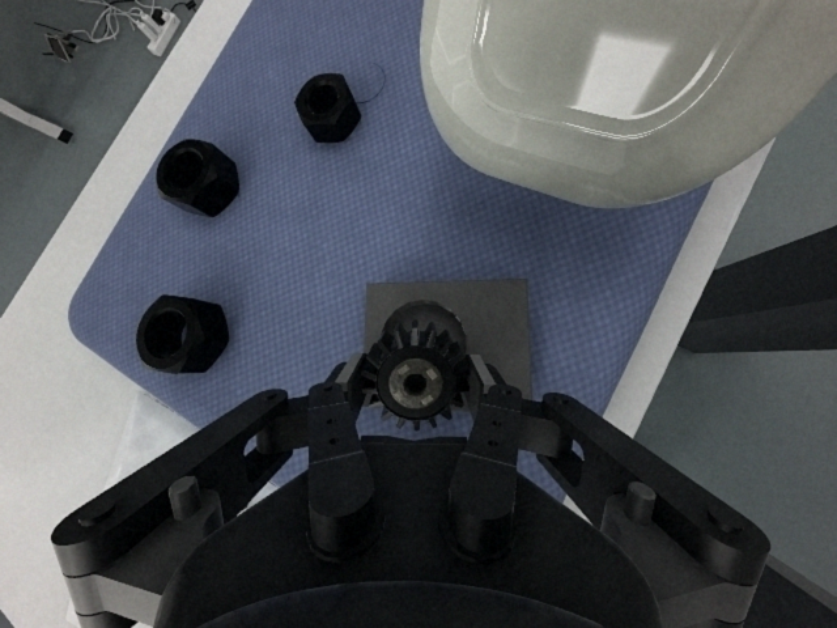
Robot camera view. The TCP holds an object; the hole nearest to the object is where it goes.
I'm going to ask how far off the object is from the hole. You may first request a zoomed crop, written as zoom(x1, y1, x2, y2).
zoom(300, 230, 530, 460)
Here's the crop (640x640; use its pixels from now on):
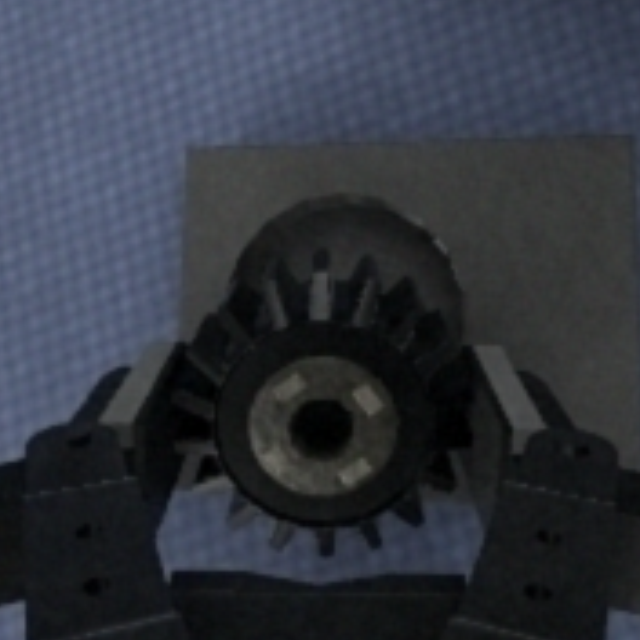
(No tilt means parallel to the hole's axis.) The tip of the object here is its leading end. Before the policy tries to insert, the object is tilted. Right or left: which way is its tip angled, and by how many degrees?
Left, 9 degrees
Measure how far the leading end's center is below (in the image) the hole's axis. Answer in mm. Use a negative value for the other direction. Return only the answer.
14
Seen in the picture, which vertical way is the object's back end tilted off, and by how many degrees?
Down, 20°
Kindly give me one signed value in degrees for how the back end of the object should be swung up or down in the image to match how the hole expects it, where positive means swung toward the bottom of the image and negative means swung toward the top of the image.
-20°
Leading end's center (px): (324, 379)
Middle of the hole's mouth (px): (341, 312)
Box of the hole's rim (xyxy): [225, 192, 463, 438]
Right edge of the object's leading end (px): (459, 371)
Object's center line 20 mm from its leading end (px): (323, 423)
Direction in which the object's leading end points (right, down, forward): [0.00, -0.19, 0.98]
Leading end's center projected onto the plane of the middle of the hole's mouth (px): (339, 377)
